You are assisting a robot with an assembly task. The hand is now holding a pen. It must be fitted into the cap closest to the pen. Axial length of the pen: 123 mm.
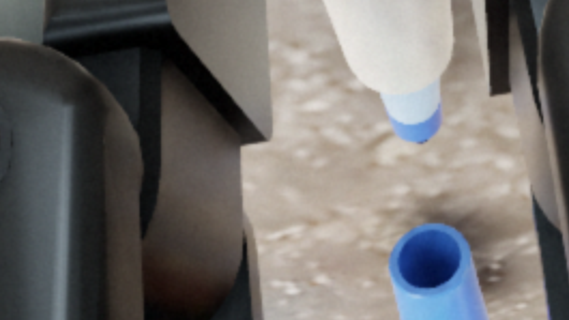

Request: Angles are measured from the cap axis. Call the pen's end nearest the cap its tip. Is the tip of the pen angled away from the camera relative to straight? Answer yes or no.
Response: yes
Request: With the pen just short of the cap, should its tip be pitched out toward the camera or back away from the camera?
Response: Out toward the camera
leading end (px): (421, 138)
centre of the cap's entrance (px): (429, 258)
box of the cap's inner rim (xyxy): [398, 230, 460, 288]
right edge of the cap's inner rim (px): (460, 249)
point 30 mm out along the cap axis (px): (404, 158)
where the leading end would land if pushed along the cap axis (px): (447, 253)
